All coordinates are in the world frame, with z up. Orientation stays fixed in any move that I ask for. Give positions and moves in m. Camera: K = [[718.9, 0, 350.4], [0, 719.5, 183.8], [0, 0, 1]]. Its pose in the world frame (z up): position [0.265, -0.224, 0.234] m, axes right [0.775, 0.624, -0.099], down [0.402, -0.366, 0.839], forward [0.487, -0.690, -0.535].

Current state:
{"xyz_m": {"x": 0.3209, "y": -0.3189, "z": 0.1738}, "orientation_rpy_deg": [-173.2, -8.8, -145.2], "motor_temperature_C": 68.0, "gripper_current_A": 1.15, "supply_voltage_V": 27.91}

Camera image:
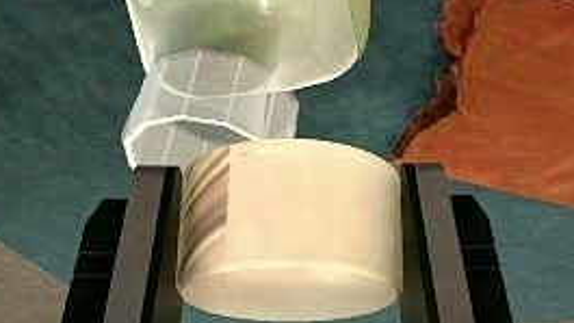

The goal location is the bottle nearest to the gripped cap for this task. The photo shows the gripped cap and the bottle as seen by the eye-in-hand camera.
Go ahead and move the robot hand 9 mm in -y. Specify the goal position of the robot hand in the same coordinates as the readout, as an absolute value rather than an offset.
{"x": 0.3209, "y": -0.3279, "z": 0.1738}
